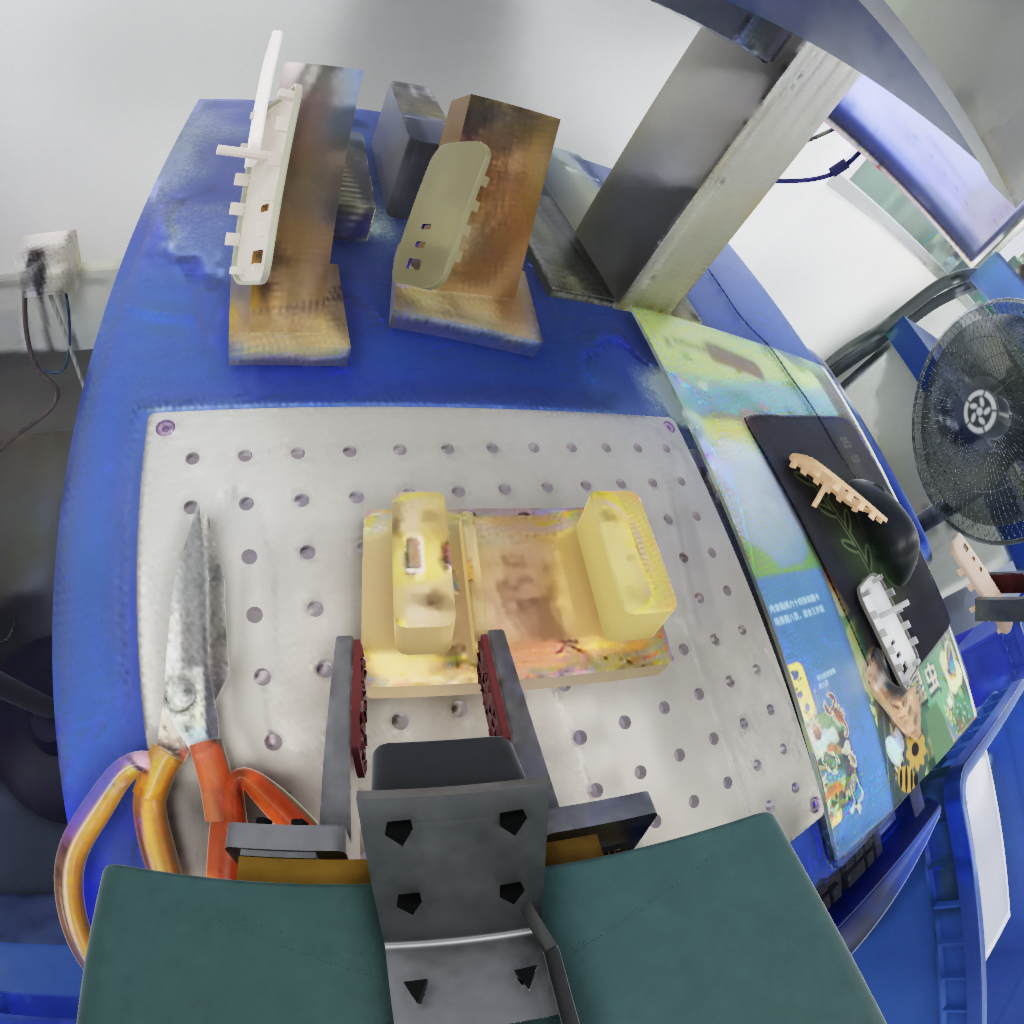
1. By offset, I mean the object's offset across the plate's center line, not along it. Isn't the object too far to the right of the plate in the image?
No
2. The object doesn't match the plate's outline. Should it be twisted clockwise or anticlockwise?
anticlockwise
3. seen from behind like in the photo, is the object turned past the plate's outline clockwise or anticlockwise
clockwise
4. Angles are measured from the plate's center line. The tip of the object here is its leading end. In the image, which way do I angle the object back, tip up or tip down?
Tip up
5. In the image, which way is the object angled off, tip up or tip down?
Tip down
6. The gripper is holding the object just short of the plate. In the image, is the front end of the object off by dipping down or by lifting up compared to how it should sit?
down
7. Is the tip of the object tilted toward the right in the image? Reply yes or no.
yes
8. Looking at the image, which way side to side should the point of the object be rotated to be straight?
Left
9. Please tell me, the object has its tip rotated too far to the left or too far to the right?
Too far to the right.
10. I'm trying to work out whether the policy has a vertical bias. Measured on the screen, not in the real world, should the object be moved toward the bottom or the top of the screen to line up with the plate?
Bottom
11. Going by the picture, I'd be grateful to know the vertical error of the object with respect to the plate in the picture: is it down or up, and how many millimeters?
Up, 18 mm
